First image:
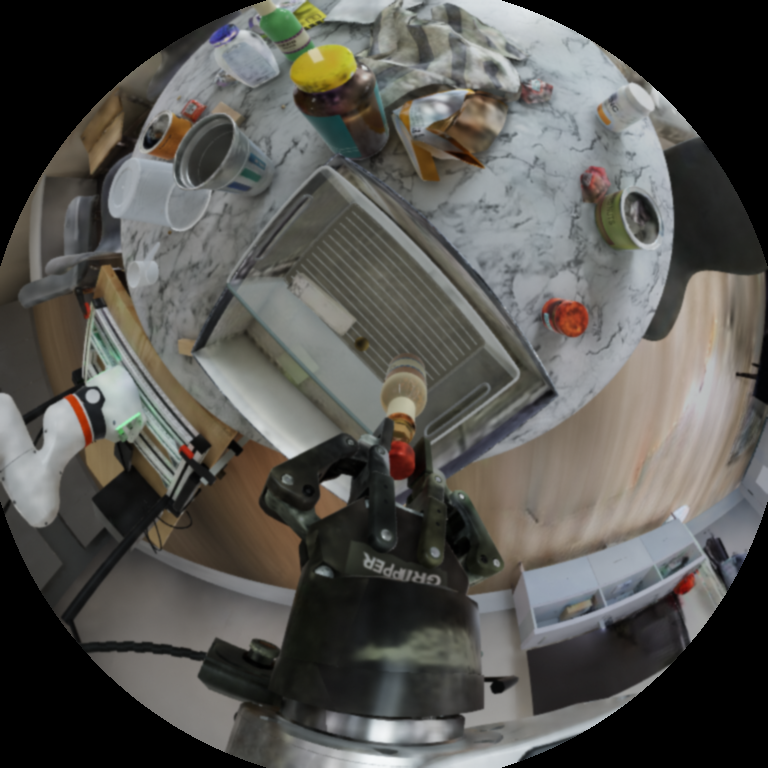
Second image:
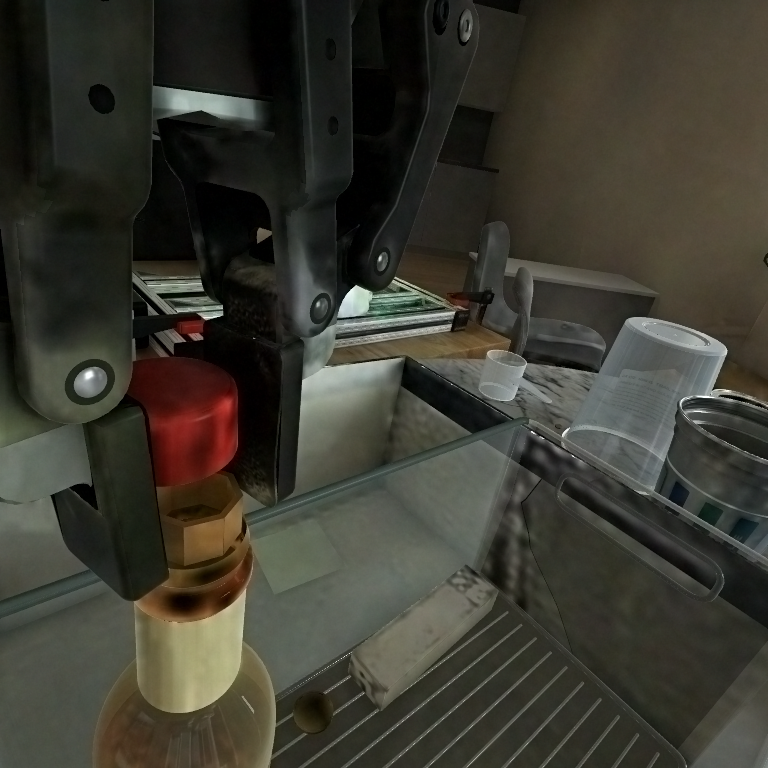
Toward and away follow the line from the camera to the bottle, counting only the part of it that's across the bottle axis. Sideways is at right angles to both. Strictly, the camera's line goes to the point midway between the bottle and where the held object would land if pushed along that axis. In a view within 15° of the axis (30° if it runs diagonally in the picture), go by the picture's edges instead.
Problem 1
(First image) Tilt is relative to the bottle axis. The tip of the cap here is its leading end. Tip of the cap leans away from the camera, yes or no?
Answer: No
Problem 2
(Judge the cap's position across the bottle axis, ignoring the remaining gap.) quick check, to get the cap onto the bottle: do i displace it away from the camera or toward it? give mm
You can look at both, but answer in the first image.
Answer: toward the camera, 3.4 mm
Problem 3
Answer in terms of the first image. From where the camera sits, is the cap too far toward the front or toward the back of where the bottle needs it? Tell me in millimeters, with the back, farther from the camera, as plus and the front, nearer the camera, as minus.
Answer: +3.4 mm
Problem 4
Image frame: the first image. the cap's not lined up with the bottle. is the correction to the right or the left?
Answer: to the left
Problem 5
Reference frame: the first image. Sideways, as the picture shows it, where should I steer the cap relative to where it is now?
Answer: Further left
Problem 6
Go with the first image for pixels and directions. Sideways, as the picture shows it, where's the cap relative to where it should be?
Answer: Too far right
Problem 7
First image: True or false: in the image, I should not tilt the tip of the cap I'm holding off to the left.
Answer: True
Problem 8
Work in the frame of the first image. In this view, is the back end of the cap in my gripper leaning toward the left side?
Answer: No
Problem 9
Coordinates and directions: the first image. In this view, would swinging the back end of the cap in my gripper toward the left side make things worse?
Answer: No
